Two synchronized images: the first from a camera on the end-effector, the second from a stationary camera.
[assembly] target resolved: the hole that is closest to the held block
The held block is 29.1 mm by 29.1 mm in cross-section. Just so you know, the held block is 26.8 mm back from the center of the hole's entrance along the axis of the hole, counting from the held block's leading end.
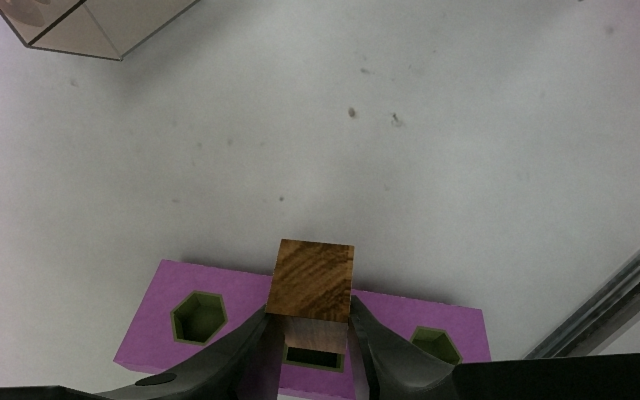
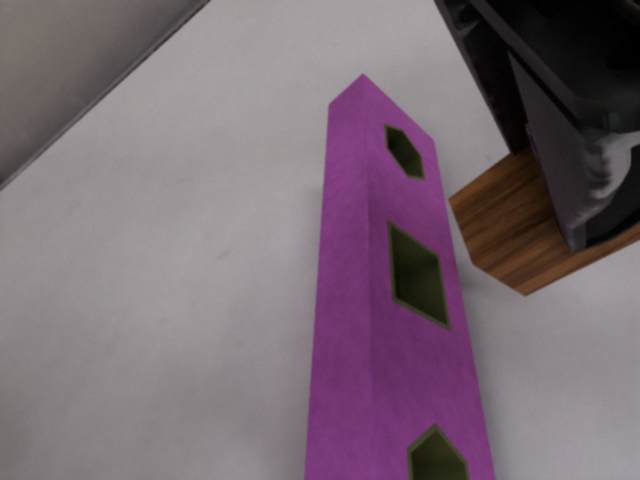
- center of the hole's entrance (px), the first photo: [316, 335]
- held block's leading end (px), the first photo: [320, 320]
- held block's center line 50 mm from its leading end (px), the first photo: [313, 285]
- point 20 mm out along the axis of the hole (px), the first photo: [319, 324]
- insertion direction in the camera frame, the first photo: [-0.09, 0.61, 0.78]
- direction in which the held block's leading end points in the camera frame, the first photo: [0.05, 0.57, 0.82]
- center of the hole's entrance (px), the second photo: [418, 275]
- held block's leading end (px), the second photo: [485, 247]
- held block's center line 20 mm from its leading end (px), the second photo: [541, 212]
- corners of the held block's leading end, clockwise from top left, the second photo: [447, 198], [495, 233], [525, 297], [472, 265]
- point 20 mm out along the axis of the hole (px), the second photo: [466, 255]
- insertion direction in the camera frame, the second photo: [-0.67, 0.40, 0.62]
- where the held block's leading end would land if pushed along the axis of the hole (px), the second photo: [419, 274]
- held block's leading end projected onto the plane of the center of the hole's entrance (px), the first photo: [315, 334]
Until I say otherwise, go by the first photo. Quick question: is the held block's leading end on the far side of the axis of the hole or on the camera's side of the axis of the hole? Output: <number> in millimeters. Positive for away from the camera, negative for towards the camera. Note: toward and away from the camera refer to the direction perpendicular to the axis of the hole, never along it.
0
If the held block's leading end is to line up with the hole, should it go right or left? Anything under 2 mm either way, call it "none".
none
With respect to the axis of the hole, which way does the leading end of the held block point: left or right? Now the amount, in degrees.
right, 7 deg
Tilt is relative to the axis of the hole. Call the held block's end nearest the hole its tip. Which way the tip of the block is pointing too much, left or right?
It points too much to the right.
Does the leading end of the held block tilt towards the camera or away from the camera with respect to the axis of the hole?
away
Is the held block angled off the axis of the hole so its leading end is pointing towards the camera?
no
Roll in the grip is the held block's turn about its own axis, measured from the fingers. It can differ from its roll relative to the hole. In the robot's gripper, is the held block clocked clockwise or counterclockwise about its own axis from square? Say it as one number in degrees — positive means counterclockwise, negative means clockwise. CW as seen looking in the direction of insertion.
-9
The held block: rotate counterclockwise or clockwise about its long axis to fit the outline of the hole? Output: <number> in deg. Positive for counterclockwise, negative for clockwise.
0
